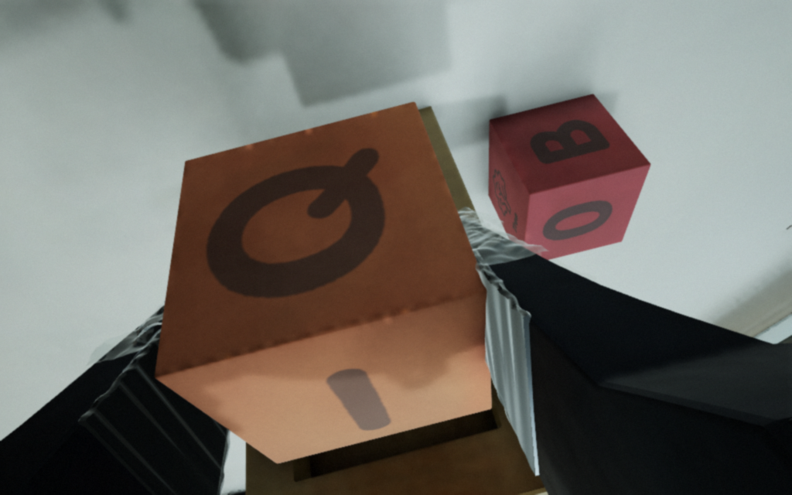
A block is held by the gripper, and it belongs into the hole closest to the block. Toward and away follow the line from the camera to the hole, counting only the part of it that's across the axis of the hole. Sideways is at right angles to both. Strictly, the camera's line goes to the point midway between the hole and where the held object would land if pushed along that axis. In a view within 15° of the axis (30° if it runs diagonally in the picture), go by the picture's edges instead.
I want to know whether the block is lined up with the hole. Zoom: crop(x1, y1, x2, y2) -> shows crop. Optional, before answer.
crop(270, 50, 700, 480)
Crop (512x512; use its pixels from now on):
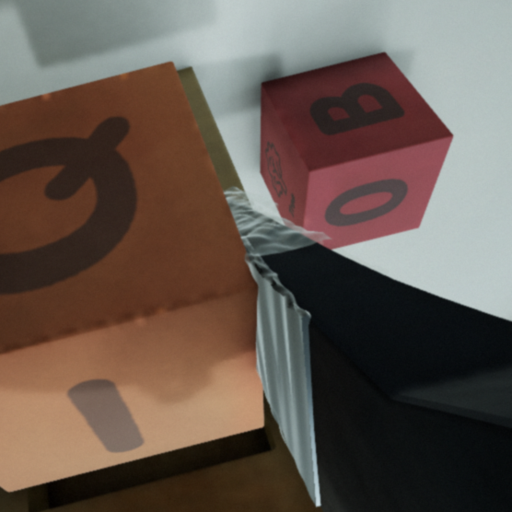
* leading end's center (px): (115, 345)
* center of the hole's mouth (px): (130, 367)
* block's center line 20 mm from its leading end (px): (93, 297)
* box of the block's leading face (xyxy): [1, 230, 264, 494]
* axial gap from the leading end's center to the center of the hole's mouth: 17 mm
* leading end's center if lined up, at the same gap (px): (113, 335)
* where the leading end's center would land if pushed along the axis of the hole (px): (132, 377)
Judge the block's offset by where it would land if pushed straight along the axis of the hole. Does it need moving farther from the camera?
Yes.
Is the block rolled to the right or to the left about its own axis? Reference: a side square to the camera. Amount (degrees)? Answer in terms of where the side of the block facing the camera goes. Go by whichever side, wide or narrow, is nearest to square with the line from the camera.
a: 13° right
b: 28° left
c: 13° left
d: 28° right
c
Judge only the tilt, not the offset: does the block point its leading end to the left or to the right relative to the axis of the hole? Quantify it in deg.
left, 1°
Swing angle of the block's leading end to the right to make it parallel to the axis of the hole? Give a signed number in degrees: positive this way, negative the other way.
1
